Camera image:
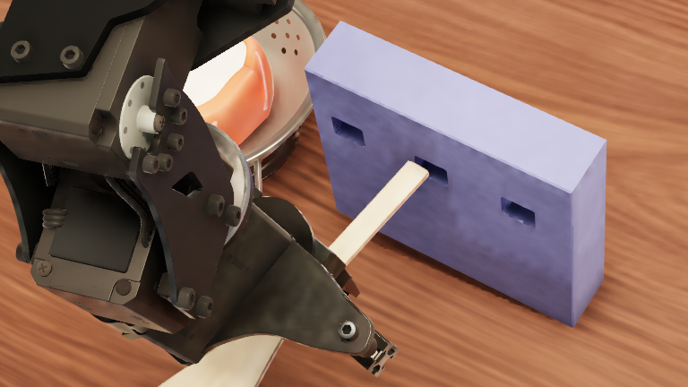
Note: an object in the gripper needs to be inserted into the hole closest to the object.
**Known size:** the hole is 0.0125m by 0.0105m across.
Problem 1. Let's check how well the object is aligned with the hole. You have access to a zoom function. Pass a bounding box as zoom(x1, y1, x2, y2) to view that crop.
zoom(370, 110, 500, 240)
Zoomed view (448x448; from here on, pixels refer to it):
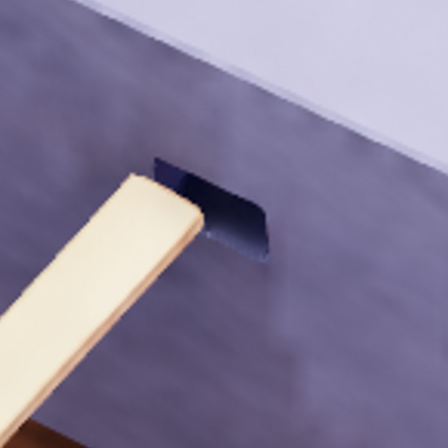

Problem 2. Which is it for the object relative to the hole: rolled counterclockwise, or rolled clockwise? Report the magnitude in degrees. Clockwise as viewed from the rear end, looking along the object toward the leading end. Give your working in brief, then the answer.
Across its leading end, its midline runs from (144, 170) to (204, 220)
Matched to the hole, that would run from (144, 174) to (203, 216)
So it's rolled about 15° clockwise
Final answer: clockwise, 15 degrees

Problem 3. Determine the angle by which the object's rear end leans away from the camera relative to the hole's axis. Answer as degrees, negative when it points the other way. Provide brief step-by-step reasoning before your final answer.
If it were straight, the object would be seen about 65° from end-on
It's seen about 76° from end-on
Its rear end leans 76 - 65 = 11° away from the camera, so its leading end points toward the camera
Final answer: +11

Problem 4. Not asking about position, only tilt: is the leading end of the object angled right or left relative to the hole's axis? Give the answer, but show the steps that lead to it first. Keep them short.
Leading end at (174, 195)
20 mm back along its center line: (34, 349)
If it were straight, that would be at (61, 354)
The difference has a component of 24.1 px left
At about 10.74 px/mm, that's 24.1 / 10.74 = 2.2 mm
Its rear end leans asin(2.2 / 20) = 6° that way, so its leading end points right
Final answer: right

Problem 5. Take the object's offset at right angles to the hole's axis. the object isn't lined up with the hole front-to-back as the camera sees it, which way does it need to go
back, away from the camera
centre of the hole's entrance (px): (211, 211)
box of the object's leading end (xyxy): [143, 161, 205, 228]
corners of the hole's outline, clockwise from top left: (151, 154), (264, 208), (271, 267), (160, 214)
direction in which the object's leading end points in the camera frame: [0.66, -0.73, 0.20]
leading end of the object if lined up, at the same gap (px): (200, 227)
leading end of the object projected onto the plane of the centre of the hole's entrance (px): (185, 178)
